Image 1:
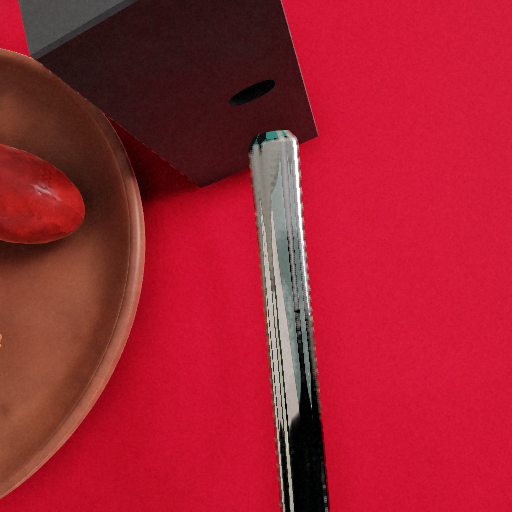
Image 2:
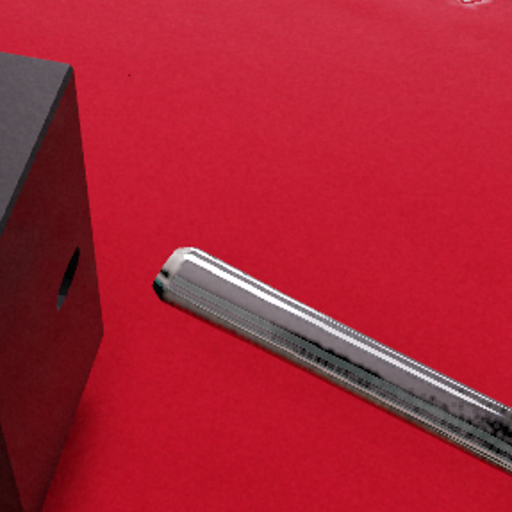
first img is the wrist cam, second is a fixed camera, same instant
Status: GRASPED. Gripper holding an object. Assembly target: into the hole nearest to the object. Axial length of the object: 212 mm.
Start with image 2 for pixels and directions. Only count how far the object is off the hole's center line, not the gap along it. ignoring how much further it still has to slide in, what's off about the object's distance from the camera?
it's too close
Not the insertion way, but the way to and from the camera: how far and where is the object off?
4.2 mm too close to the camera
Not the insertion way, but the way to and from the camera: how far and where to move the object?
4.2 mm farther from the camera
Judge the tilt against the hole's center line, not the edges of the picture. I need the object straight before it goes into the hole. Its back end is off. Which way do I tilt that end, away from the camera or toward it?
Away from the camera.
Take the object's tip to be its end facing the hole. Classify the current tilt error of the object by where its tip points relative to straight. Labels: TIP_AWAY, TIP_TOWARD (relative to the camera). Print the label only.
TIP_AWAY
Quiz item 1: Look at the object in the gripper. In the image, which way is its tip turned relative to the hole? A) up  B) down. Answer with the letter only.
A
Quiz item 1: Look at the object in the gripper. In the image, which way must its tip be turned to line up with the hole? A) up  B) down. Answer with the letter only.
B
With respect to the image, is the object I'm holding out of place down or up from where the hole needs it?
up
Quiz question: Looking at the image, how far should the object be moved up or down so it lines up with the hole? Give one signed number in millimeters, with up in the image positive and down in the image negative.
-4.5 mm
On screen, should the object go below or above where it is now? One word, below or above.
below
